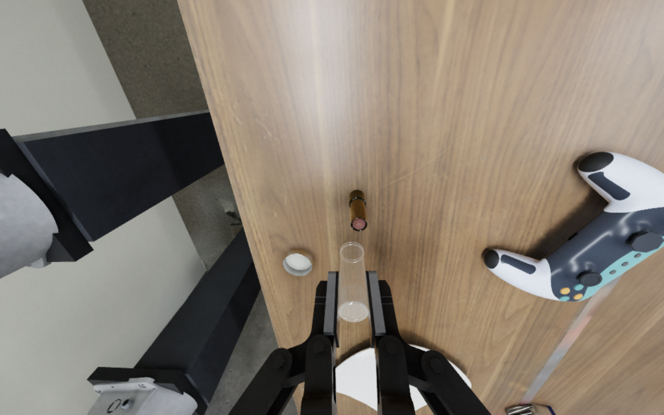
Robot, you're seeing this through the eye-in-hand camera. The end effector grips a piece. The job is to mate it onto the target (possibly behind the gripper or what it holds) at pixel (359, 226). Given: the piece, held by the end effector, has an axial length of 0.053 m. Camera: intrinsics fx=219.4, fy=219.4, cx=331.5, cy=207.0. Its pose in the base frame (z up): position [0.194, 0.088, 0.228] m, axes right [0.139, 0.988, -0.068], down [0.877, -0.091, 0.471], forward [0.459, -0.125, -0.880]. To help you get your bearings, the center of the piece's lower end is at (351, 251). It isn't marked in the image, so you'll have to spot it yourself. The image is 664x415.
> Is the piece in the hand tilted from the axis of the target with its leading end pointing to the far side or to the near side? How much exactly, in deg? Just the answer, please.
1° to the near side
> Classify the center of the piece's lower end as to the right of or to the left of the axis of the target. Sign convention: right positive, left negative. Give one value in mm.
-6.8
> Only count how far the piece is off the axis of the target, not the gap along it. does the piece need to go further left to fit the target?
no
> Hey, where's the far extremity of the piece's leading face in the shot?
(352, 260)
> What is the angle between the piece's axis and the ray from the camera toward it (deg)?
40
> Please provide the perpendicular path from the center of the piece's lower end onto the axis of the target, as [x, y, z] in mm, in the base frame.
[-1.0, 6.9, 0.0]
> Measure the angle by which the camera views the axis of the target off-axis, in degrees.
33
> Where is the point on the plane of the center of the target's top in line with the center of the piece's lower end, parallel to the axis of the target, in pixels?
(351, 227)
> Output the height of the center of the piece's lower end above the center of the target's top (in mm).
32.1
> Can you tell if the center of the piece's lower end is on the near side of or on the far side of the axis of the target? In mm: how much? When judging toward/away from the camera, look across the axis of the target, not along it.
1.3 mm to the far side
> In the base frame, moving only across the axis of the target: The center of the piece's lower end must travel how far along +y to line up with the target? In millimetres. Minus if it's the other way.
6.9
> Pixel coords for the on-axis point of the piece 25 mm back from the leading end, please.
(352, 275)
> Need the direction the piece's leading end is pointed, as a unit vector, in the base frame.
[-0.02, 0.00, -1.00]
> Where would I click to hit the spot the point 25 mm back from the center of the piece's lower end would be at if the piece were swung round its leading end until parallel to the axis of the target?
(352, 275)
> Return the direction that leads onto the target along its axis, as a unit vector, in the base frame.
[0.00, 0.00, -1.00]
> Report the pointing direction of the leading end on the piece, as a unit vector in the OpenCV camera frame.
[0.06, -0.49, 0.87]
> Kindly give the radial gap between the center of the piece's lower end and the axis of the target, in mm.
7.0
